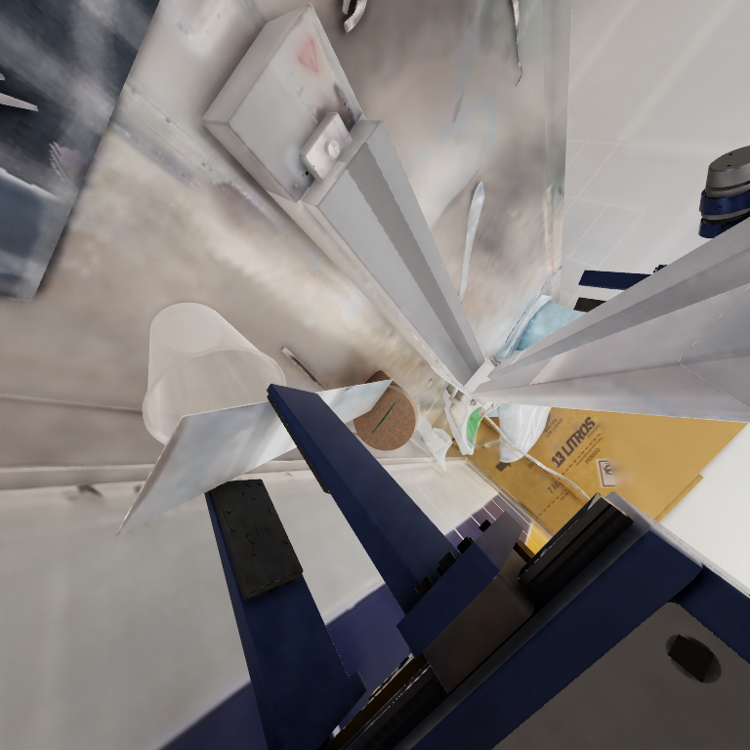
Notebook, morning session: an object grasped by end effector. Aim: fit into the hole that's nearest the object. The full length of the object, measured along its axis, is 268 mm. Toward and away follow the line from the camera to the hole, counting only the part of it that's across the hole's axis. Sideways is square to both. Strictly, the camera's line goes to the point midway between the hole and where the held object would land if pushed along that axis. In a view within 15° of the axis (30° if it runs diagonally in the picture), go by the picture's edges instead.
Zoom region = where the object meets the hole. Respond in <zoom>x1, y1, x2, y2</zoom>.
<zoom>300, 320, 450, 470</zoom>
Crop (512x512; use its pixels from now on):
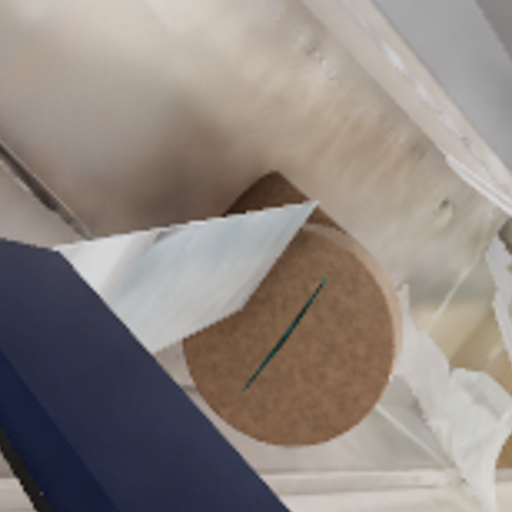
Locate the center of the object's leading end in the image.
(279, 255)
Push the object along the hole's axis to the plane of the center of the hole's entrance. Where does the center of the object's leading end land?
(279, 255)
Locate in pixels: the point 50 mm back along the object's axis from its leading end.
(237, 270)
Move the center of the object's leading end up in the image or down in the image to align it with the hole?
Down
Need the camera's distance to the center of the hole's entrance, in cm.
34.3 cm
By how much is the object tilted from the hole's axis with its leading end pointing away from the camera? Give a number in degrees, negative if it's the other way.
0
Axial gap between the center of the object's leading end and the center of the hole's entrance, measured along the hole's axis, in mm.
Can't tell exactly at this size: roughly 0 to 6 mm. A closer look would help.
